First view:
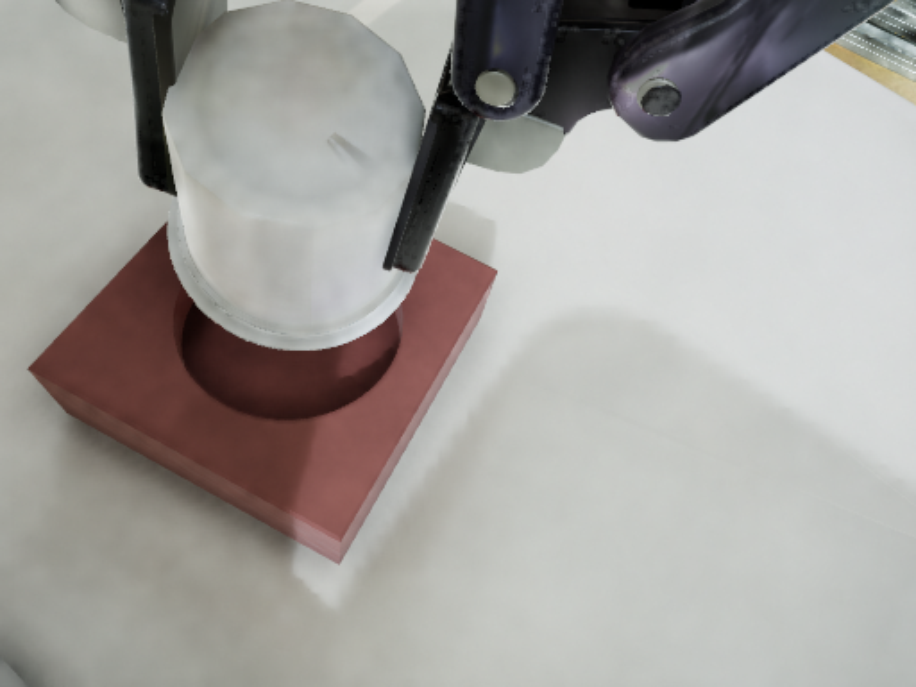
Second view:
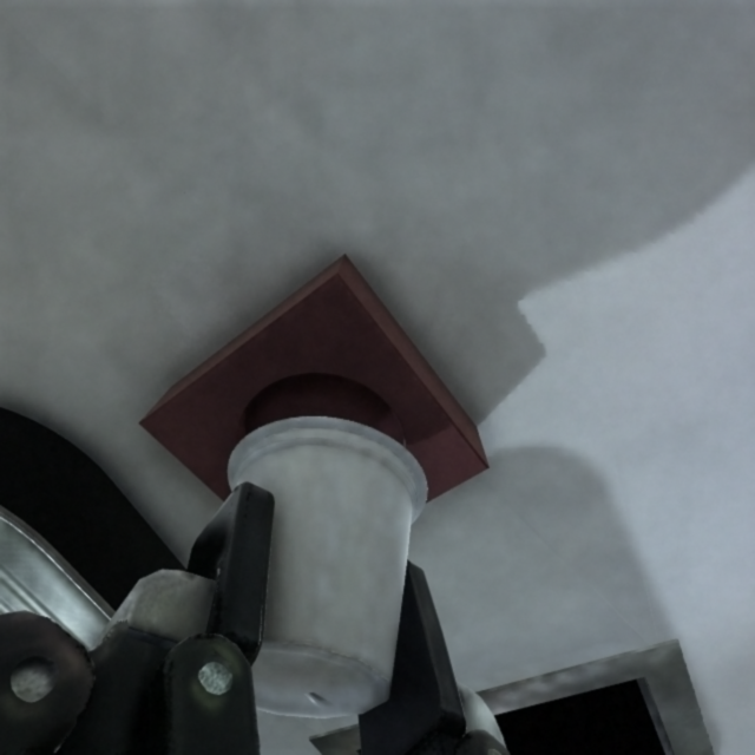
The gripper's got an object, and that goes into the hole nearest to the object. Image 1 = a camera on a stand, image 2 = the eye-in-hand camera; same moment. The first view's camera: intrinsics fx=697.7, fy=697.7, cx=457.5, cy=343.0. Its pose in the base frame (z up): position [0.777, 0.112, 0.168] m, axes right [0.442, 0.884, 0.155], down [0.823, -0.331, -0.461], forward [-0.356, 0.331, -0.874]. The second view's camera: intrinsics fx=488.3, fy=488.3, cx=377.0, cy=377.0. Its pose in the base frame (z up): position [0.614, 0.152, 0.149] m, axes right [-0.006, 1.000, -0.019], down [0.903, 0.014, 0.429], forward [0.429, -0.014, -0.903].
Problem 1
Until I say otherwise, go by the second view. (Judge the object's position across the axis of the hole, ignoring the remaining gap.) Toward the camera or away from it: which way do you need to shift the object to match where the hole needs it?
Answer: Away

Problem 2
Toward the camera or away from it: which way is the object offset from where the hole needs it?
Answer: Toward
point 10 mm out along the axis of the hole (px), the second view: [316, 469]
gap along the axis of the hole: 23 mm
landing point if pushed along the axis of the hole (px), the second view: [336, 436]
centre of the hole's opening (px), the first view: [291, 315]
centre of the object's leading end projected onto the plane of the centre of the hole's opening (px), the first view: [304, 291]
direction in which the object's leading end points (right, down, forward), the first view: [-0.21, 0.24, 0.95]
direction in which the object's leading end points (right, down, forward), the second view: [0.07, -0.63, 0.77]

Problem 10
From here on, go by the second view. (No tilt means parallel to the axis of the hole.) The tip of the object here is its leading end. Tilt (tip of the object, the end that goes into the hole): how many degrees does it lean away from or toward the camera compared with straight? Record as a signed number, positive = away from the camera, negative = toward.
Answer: -14°

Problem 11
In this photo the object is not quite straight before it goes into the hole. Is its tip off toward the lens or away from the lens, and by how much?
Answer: Toward the lens, 14°
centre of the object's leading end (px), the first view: [300, 232]

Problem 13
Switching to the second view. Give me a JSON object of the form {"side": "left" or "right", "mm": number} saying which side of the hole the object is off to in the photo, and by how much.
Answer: {"side": "right", "mm": 4}
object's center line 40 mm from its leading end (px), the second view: [298, 650]
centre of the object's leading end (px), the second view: [328, 484]
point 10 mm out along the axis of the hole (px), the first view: [289, 292]
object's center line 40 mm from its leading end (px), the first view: [299, 129]
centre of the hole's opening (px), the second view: [320, 449]

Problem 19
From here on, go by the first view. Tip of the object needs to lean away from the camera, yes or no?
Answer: No

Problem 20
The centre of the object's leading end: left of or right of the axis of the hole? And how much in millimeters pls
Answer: right, 3 mm

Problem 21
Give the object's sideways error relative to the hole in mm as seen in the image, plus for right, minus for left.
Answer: +3 mm
